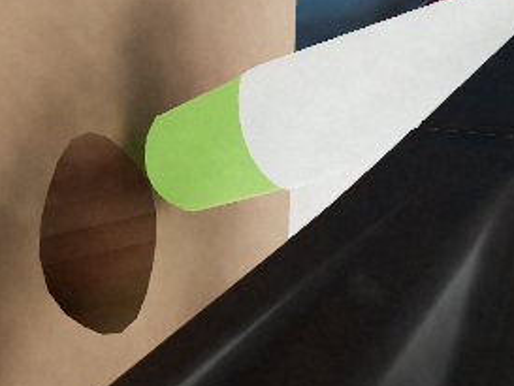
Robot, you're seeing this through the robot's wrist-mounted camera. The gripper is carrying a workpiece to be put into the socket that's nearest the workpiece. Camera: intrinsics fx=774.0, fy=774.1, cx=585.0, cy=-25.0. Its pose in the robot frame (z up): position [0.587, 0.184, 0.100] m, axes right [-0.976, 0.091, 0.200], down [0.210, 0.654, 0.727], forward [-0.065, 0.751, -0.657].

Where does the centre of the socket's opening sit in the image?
[105, 231]
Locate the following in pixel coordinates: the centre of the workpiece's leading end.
[169, 165]
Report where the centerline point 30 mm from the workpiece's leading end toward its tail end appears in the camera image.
[465, 58]
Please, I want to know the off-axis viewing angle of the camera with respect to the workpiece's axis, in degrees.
63 deg
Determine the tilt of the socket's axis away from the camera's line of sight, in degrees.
60 deg
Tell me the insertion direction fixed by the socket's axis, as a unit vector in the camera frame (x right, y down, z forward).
[-0.98, 0.21, -0.06]
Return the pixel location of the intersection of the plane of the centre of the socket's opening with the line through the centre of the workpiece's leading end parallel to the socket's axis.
[146, 170]
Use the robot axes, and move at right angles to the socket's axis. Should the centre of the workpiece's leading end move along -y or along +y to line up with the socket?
-y
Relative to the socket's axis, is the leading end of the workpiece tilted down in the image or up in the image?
Down
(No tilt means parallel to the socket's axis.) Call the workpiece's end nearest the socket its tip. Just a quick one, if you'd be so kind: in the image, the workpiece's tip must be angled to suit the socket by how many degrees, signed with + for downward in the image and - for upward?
-8°
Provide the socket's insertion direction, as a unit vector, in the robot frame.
[1.00, 0.00, 0.00]
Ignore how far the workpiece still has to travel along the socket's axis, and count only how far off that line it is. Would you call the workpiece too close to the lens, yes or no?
No
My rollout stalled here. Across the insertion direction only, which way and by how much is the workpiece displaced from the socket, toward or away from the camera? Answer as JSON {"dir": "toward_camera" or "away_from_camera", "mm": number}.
{"dir": "away_from_camera", "mm": 7.8}
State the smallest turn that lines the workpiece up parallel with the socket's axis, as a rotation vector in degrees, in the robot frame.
[0, 6, -5]
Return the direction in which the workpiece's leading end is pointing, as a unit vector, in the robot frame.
[0.99, 0.08, 0.10]
